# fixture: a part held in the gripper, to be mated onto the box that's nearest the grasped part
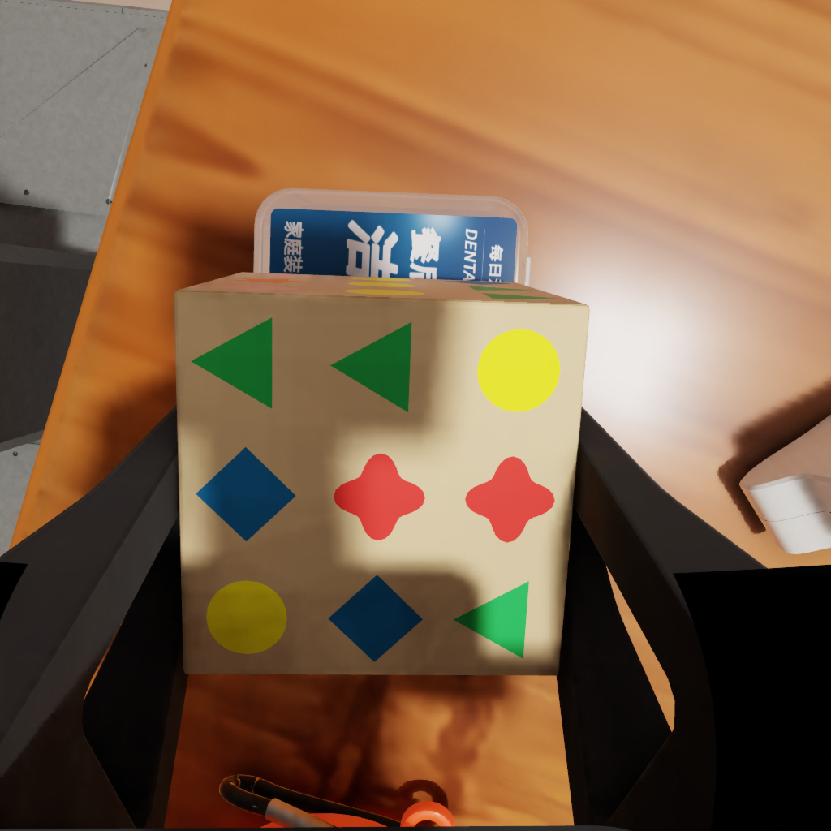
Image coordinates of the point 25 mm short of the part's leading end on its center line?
(377, 442)
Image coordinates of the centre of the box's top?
(382, 402)
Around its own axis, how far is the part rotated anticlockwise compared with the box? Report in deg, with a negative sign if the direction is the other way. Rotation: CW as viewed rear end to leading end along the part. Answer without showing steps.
0
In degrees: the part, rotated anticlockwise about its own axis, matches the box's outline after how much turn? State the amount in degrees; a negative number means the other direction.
0
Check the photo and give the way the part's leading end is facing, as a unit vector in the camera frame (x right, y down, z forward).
[-0.06, -0.22, 0.97]
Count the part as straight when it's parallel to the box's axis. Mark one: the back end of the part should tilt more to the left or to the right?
left
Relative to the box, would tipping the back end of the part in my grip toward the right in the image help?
No
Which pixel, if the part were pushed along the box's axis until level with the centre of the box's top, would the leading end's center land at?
(380, 406)
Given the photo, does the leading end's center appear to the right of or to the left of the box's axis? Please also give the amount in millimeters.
Left, 0.5 mm
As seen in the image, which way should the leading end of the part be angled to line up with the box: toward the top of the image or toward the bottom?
bottom
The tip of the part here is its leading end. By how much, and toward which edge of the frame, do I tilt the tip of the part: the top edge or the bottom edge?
5° toward the bottom edge
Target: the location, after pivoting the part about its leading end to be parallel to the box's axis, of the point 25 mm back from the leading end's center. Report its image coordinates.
(361, 431)
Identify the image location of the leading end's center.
(375, 412)
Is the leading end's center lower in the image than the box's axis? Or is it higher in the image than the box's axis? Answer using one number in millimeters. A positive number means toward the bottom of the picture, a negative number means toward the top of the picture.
0.9
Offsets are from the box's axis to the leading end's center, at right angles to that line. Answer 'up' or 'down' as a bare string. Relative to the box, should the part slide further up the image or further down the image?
up
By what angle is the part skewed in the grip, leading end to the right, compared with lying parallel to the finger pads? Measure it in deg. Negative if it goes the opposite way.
0
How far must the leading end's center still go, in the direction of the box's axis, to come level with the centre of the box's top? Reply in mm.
Hard to tell from nearly end-on: about 1 to 19 mm. A side view would settle it.
